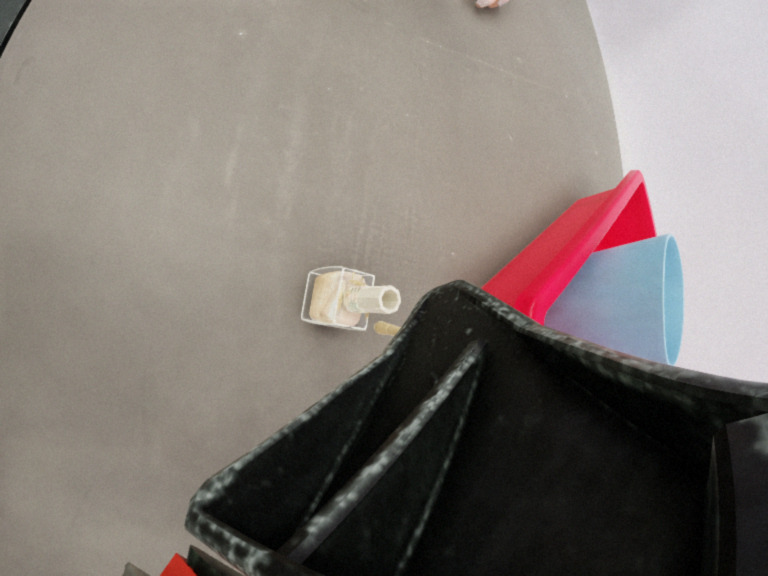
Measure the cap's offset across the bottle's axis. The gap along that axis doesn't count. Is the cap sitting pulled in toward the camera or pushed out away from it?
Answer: Pulled in toward the camera, 12 mm.
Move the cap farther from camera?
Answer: Yes
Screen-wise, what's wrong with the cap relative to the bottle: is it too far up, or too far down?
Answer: It's too far down on the screen.
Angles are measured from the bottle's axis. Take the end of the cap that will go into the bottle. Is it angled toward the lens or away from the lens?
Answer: Away from the lens
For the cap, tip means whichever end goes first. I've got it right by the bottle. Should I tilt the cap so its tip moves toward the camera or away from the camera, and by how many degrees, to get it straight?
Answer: Tip toward the camera, 5°
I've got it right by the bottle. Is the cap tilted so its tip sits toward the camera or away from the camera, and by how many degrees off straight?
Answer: Tip away from the camera, 5°
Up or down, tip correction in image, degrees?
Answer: Down 3°
